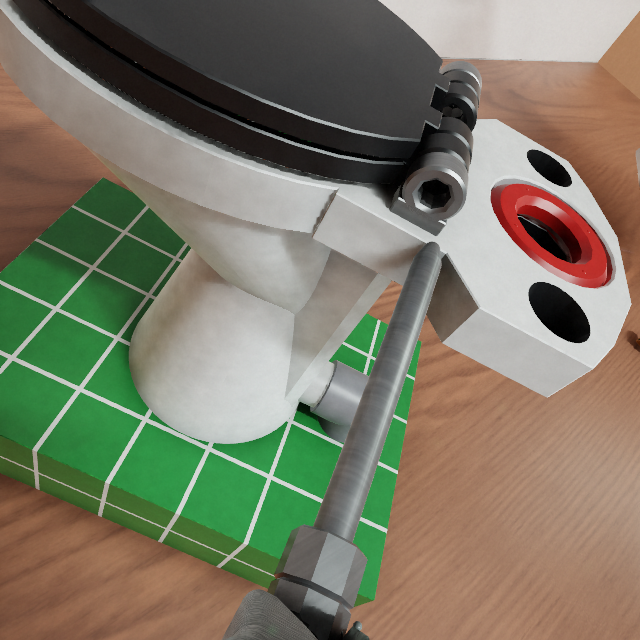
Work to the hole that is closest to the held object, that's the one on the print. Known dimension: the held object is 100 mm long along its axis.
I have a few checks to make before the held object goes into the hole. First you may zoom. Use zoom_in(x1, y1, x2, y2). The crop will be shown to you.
zoom_in(310, 20, 620, 330)
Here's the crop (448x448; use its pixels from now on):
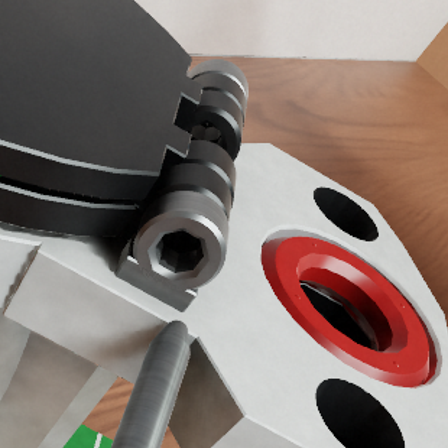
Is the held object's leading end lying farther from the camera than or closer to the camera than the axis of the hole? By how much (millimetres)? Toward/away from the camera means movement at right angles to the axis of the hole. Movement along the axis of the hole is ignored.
Farther, 10 mm
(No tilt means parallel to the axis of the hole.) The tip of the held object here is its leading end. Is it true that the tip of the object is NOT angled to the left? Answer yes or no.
yes
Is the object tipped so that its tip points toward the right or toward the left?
Its tip points toward the right.
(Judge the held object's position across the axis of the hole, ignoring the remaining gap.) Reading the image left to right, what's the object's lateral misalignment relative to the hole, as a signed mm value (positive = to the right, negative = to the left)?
+2 mm
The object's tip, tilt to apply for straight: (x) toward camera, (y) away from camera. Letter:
y
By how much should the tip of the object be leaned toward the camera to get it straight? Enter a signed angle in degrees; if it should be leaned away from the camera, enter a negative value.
-4°
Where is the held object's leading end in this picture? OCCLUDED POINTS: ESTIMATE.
(178, 324)
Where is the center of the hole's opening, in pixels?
(202, 144)
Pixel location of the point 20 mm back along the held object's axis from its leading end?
(144, 421)
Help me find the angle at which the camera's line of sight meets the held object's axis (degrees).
42°
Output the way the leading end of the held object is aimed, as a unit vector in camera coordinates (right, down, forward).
[0.35, -0.73, 0.58]
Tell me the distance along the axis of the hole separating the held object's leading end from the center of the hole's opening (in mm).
38 mm
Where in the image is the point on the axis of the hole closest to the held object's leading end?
(174, 266)
